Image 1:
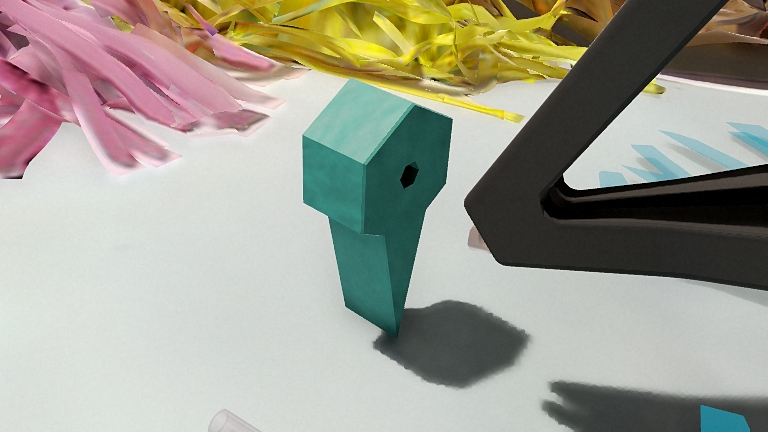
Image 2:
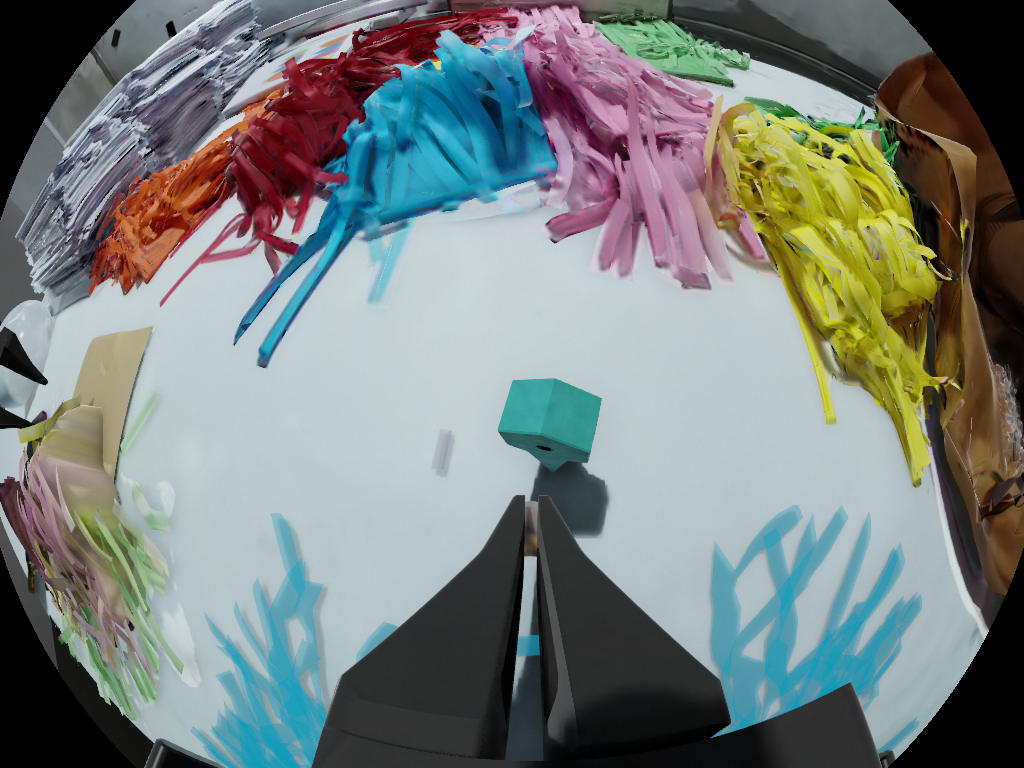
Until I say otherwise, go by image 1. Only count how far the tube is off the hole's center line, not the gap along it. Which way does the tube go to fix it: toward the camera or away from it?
Toward the camera, 4 mm.

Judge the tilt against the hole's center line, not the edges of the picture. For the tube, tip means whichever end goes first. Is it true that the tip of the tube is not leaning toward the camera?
No

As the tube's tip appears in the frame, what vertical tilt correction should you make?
Tip tilted up

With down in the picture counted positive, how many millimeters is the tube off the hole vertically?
6 mm
